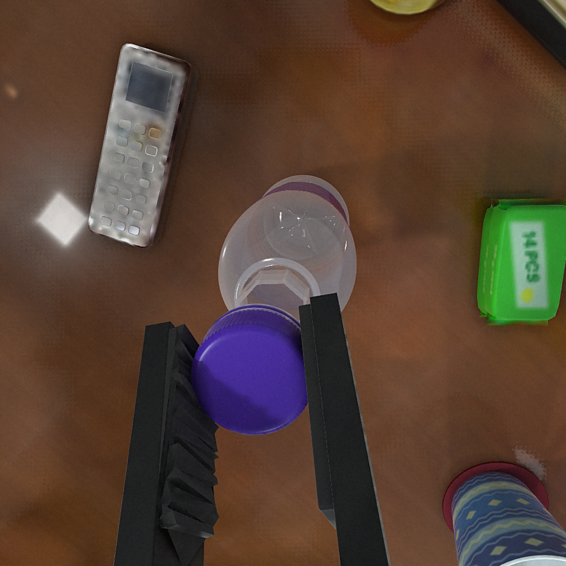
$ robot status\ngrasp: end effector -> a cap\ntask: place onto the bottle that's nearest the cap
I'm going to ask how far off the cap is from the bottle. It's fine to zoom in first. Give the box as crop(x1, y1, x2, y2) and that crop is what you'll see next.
crop(130, 240, 350, 460)
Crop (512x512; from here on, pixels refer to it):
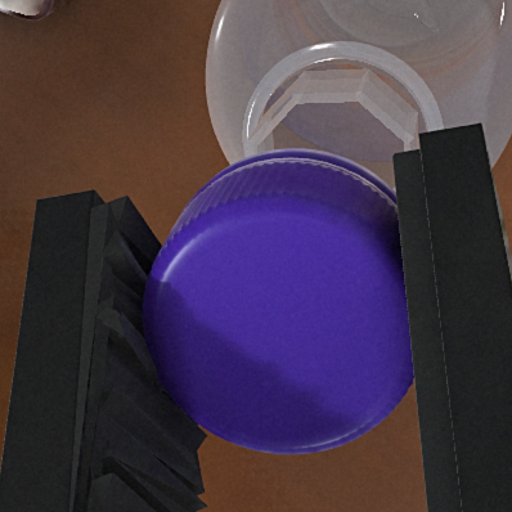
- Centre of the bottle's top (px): (331, 174)
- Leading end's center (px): (299, 268)
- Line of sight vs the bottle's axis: 20 degrees
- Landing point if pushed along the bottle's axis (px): (325, 188)
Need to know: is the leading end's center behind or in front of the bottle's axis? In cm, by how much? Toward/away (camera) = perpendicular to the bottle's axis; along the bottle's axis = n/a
Behind, 0.23 cm
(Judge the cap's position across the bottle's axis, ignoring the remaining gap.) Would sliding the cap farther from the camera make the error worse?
Yes
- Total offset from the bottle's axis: 0.23 cm
